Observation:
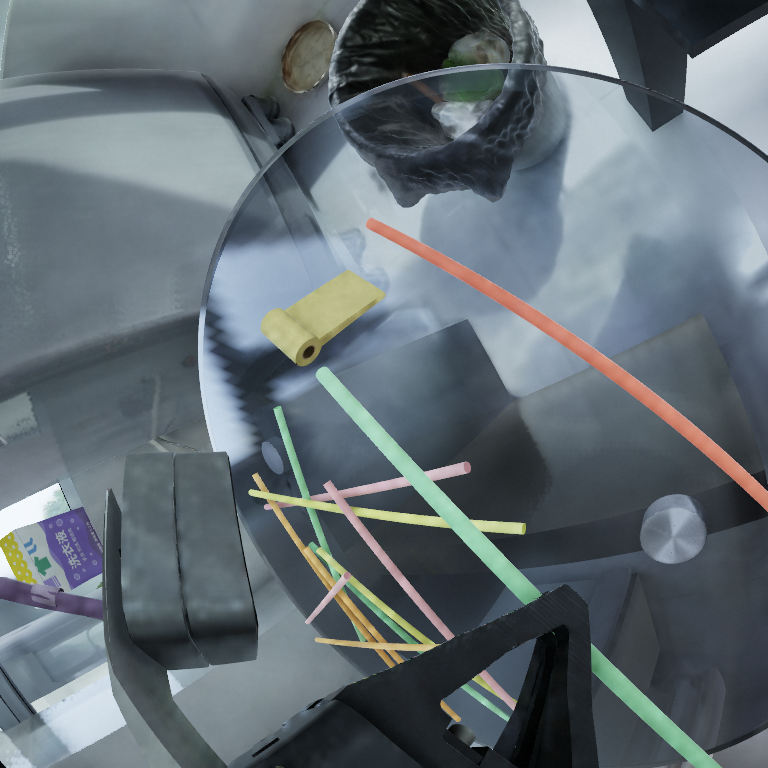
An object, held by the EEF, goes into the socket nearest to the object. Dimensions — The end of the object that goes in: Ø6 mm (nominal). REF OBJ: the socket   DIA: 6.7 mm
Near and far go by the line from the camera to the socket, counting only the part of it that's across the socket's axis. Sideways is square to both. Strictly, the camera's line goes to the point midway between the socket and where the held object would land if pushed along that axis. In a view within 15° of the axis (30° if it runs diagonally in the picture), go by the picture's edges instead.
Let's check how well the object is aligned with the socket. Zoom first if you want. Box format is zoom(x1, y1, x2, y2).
zoom(230, 310, 390, 470)
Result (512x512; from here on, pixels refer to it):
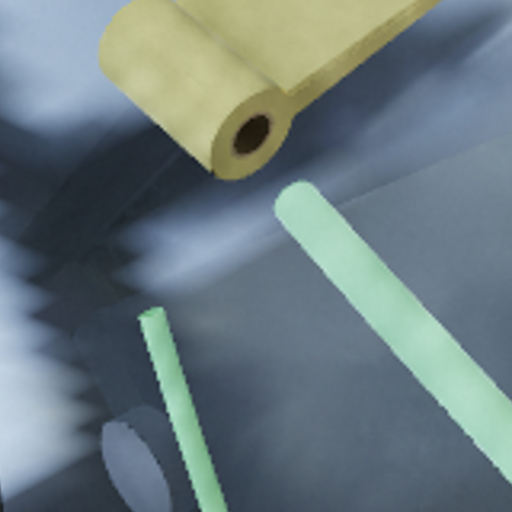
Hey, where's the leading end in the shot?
(294, 200)
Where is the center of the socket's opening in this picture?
(252, 135)
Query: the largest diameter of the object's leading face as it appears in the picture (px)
46 px
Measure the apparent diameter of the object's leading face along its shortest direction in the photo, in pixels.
28 px
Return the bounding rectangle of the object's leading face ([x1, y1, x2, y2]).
[274, 181, 313, 218]
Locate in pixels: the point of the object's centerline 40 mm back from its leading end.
(490, 418)
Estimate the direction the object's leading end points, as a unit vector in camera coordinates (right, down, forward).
[-0.62, -0.61, 0.49]
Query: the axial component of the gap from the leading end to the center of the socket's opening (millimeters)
17.9 mm
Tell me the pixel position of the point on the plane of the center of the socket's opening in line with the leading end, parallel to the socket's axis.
(207, 124)
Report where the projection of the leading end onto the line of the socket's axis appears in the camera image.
(337, 207)
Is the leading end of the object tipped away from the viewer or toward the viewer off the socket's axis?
Away
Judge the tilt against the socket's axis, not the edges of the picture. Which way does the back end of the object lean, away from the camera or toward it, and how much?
Toward the camera, 6 degrees.
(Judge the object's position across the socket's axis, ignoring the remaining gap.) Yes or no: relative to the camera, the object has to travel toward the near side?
No
